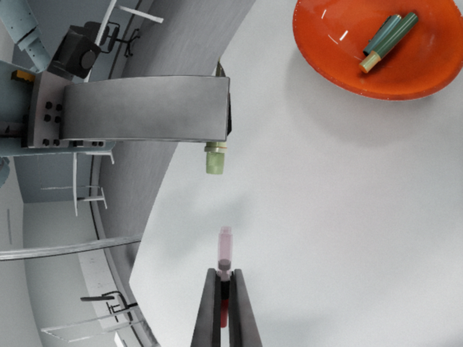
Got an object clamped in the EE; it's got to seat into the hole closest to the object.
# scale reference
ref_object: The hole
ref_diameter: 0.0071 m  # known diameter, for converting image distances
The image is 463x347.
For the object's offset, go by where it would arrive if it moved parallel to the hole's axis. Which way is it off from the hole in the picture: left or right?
Right

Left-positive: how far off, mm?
-7.0 mm
